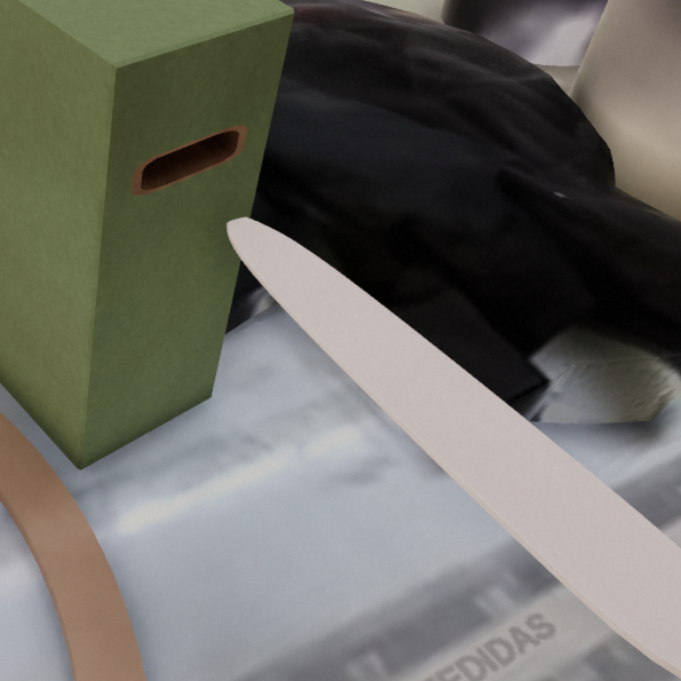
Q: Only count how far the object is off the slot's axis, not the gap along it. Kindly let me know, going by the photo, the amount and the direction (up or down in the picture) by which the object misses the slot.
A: Down, 3.1 mm
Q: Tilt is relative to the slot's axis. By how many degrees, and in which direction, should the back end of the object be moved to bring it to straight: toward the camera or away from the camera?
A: 5°, toward the camera
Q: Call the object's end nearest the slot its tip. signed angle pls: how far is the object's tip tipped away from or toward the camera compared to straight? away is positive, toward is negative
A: -5°
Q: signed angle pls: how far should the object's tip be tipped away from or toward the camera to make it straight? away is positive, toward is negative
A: +5°
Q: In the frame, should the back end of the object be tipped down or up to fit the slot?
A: up
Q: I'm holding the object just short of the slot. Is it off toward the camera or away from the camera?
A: It's off away from the camera.
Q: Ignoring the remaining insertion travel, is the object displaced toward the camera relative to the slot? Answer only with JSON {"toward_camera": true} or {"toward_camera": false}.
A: {"toward_camera": false}
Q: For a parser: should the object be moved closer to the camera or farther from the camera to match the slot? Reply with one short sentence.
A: It should be moved closer to the camera.
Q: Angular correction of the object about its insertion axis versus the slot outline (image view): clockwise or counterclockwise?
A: counterclockwise
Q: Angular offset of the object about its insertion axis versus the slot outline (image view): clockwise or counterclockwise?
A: clockwise
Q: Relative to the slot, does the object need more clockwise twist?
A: No.
